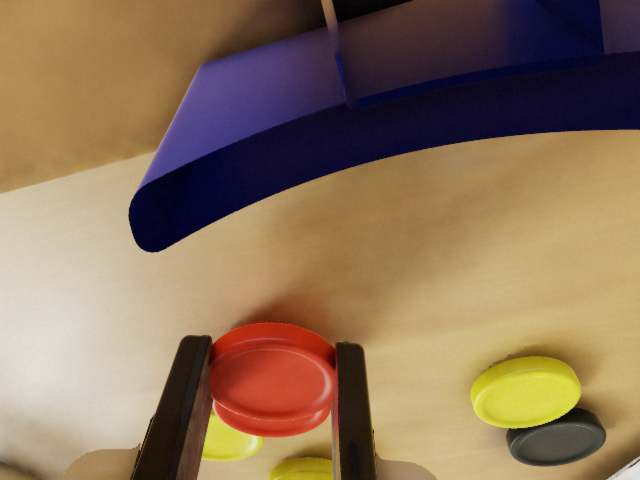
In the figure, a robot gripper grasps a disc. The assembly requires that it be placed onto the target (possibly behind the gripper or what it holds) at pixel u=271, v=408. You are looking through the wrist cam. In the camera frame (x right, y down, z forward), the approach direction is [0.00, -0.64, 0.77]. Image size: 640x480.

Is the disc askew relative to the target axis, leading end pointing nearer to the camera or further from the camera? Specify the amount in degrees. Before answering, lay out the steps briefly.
Leading end at [274, 364]
10 mm back along its center line: [271, 402]
If it were straight, that would be at [271, 402]
The difference has a component of 0.0 px nearer to the camera
At about 2.5 px/mm, that's 0.0 / 2.5 = 0.0 mm
Its back end leans asin(0.0 / 10) = 0° that way
Answer: 0 deg
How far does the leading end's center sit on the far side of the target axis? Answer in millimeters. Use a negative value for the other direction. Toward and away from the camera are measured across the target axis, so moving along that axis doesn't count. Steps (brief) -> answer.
Leading end at [274, 364], target at [271, 408]
Gap along the axis ≈ 0.3 mm
Pushed straight on, it lands at [274, 363]
Its miss has a component of 44.6 px nearer to the camera
Scale that way ≈ 2.29 px/mm
Offset = 44.6 / 2.29 = 19.5 mm
Answer: -19.5
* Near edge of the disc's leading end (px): [277, 320]
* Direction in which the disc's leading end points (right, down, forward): [0.00, -0.64, 0.77]
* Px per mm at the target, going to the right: 3.8
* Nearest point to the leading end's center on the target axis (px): [271, 409]
